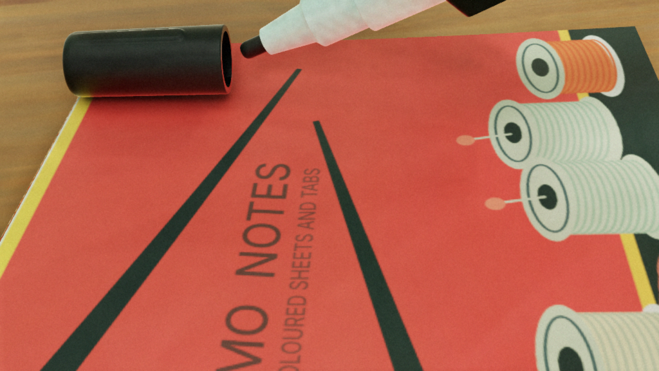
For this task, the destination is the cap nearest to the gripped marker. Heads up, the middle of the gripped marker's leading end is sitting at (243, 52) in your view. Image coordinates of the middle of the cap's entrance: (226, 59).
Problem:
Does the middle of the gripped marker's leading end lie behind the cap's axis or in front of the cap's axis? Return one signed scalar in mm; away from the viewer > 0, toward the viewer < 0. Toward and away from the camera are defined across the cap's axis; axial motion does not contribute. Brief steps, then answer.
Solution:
Leading end at (243, 52), cap at (226, 59)
Gap along the axis ≈ 3.9 mm
Pushed straight in, it lands at (225, 52)
Its miss has a component of 1.1 px toward the viewer
Scale that way ≈ 0.8 px/mm
Offset = 1.1 / 0.8 = 1.4 mm
=> -1.4
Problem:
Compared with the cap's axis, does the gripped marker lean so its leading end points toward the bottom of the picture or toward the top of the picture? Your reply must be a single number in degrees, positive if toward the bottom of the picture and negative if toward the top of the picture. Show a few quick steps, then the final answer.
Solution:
Leading end at (243, 52)
20 mm back along its center line: (323, 16)
If it were straight, that would be at (335, 49)
The difference has a component of 33.0 px toward the top of the picture
At about 4.77 px/mm, that's 33.0 / 4.77 = 6.9 mm
Its rear end leans asin(6.9 / 20) = 20° that way, so its leading end points toward the bottom of the picture
=> 20
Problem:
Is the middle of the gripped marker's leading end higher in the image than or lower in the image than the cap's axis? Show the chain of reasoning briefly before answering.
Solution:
Leading end at (243, 52), cap at (226, 59)
Gap along the axis ≈ 3.9 mm
Pushed straight in, it lands at (225, 52)
Its miss has a component of 6.5 px toward the top of the picture
Scale that way ≈ 4.64 px/mm
Offset = 6.5 / 4.64 = 1.4 mm
=> Higher
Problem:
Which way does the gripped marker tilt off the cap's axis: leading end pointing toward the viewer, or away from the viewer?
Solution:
Away
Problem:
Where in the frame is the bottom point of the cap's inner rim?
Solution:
(228, 87)
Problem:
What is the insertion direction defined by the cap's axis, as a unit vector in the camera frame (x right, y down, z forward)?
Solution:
[-1.00, 0.02, 0.07]
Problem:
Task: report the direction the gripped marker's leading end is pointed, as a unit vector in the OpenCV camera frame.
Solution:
[-0.87, 0.33, 0.35]
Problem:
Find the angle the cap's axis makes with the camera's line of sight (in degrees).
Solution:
80
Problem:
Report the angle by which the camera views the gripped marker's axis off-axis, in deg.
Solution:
68
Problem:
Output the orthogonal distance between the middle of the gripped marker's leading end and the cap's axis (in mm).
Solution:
1.9
